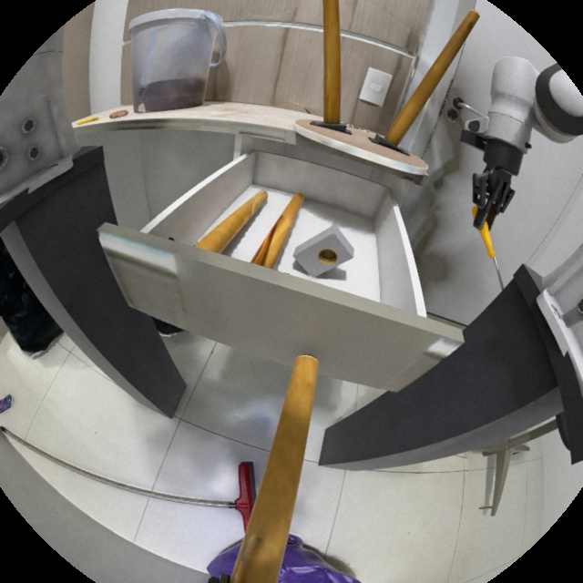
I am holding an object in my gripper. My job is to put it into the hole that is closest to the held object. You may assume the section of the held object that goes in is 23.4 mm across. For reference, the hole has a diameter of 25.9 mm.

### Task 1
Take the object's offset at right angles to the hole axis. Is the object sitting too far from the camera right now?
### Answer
Yes
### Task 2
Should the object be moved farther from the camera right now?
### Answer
No
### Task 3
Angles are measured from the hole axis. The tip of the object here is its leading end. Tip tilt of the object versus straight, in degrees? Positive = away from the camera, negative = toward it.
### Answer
+6°
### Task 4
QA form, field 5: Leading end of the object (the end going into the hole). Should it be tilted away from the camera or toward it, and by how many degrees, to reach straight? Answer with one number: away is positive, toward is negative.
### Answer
-6°
